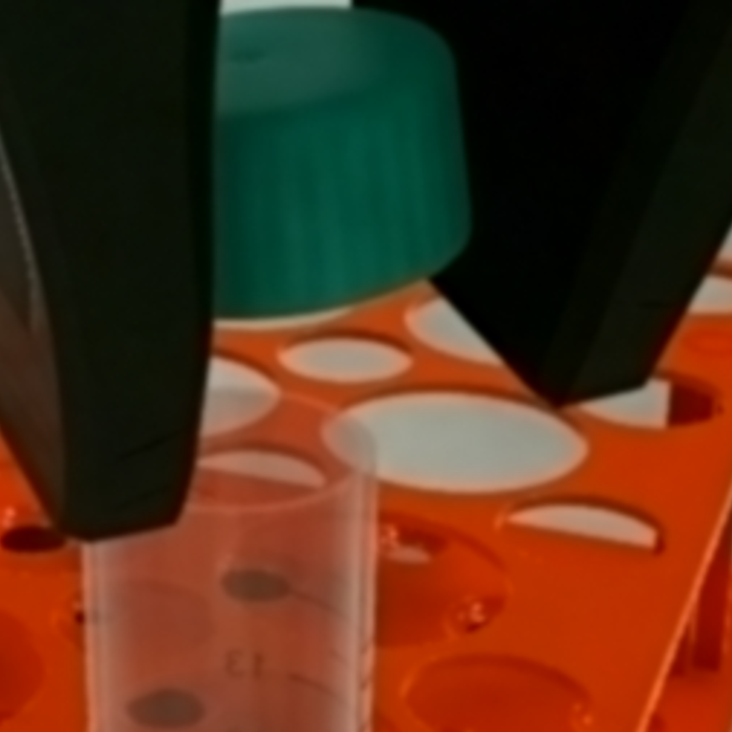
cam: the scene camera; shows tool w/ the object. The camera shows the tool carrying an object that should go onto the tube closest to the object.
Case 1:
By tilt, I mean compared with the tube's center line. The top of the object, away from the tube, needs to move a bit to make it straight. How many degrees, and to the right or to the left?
5° to the right
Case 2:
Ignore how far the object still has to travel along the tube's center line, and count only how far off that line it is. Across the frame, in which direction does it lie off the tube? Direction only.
right
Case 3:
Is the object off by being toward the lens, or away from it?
Toward the lens, 1.8 mm.
